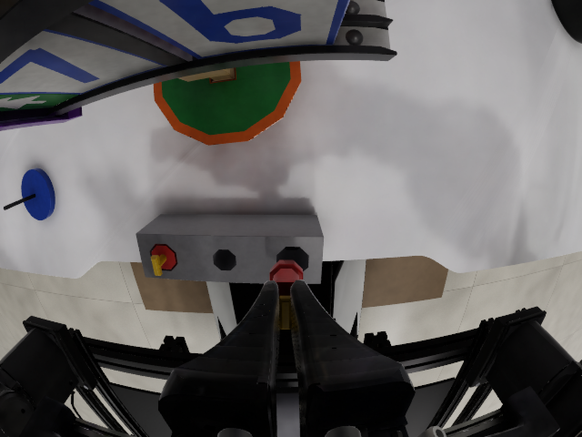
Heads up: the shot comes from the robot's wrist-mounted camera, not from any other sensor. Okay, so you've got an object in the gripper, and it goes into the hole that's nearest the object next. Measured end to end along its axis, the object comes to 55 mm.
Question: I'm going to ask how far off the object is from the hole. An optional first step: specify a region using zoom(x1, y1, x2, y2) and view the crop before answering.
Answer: zoom(180, 170, 370, 360)
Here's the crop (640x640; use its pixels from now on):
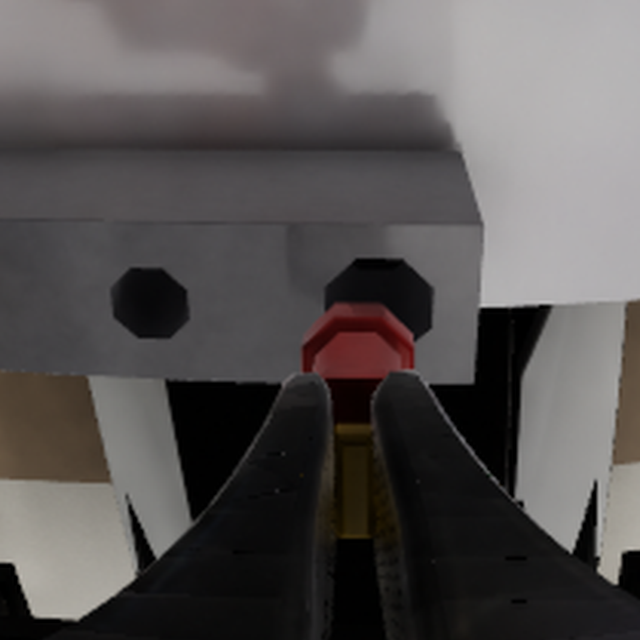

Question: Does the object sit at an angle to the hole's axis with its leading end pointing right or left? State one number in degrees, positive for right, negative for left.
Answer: 0

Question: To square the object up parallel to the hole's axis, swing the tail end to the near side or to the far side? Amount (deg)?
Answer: far side, 13 degrees

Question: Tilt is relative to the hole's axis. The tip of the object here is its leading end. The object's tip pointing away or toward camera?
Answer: away

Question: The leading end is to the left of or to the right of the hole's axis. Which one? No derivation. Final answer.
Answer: left
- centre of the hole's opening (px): (378, 308)
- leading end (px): (358, 353)
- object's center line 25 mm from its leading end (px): (357, 404)
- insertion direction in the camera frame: [-0.01, -0.33, 0.94]
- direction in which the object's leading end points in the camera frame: [-0.01, -0.11, 0.99]
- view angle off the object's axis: 18 degrees
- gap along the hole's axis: 20.7 mm
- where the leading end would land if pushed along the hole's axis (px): (359, 299)
